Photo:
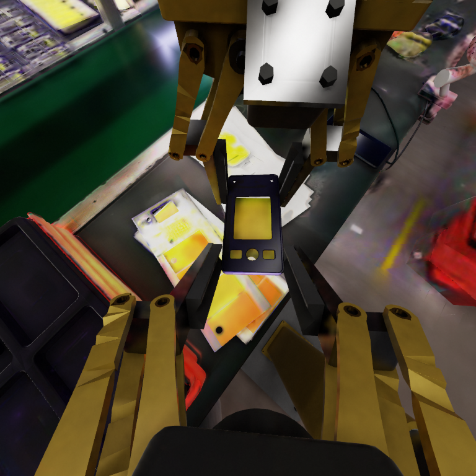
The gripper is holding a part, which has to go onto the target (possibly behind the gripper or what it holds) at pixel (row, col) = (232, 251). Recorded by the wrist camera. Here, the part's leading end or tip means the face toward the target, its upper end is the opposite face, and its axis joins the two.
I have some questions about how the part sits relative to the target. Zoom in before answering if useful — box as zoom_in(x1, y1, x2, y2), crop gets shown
zoom_in(210, 140, 370, 300)
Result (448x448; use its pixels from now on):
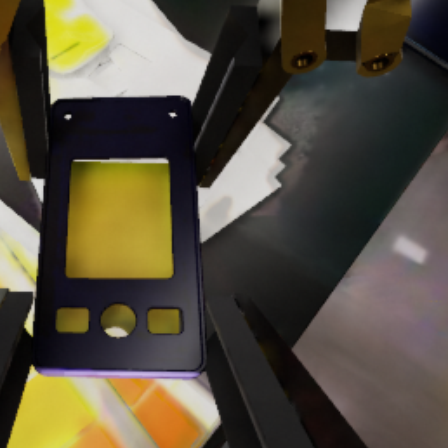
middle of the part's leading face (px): (119, 227)
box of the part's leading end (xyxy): [32, 106, 205, 381]
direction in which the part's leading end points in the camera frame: [0.07, 0.38, 0.92]
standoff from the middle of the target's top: 12 mm
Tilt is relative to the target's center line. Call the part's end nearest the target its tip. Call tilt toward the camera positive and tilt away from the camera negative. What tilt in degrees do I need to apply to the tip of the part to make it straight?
-4°
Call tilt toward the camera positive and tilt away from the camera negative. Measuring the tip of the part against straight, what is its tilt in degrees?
+4°
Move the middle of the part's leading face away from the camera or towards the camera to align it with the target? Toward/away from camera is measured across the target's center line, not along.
towards
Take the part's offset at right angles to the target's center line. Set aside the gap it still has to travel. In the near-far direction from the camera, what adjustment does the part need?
Move it nearer the camera.
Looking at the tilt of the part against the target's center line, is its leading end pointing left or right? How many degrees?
6° right
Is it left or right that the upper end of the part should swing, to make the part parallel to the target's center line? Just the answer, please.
right
